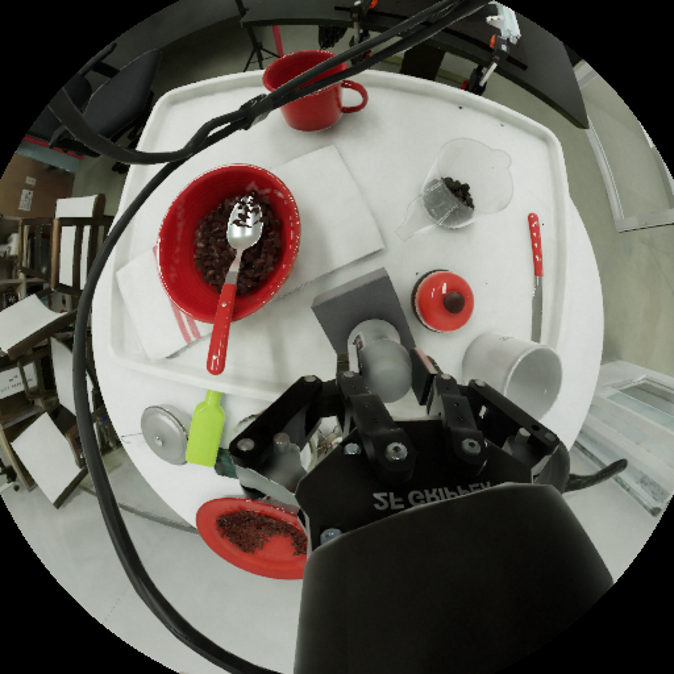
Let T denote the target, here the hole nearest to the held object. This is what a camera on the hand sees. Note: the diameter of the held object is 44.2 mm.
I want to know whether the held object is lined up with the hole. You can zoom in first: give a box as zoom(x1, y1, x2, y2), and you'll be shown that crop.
zoom(300, 300, 450, 450)
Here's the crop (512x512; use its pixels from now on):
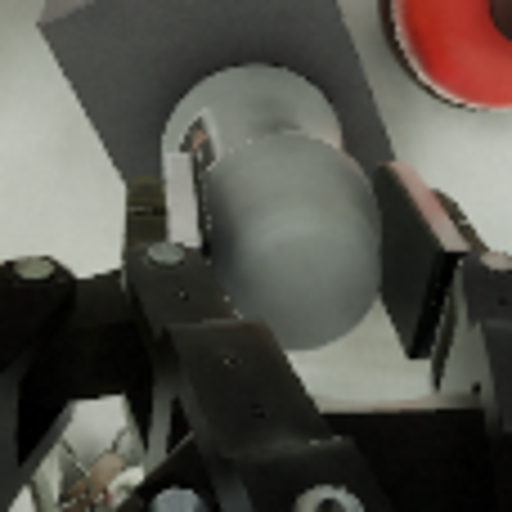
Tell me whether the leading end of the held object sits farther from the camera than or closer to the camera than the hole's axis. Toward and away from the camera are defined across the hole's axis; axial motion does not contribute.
closer
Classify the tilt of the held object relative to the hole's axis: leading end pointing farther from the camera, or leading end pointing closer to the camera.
farther
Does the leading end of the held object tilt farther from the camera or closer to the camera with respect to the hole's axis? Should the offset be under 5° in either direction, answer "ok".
farther
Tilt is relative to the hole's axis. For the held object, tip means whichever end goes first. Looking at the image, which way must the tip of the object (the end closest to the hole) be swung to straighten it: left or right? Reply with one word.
right
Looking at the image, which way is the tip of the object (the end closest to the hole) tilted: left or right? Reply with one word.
left
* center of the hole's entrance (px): x=253, y=146
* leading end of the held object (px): x=252, y=151
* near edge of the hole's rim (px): x=239, y=64
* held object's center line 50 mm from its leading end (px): x=285, y=239
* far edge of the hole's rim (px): x=265, y=221
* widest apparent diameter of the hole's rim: 180 px
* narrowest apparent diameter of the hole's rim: 158 px
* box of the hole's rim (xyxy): [162, 63, 342, 222]
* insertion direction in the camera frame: [0.05, -0.46, 0.89]
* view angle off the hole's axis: 29°
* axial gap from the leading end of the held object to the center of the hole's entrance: 6.5 mm
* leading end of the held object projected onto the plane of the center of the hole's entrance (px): x=250, y=139
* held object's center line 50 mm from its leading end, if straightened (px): x=270, y=276
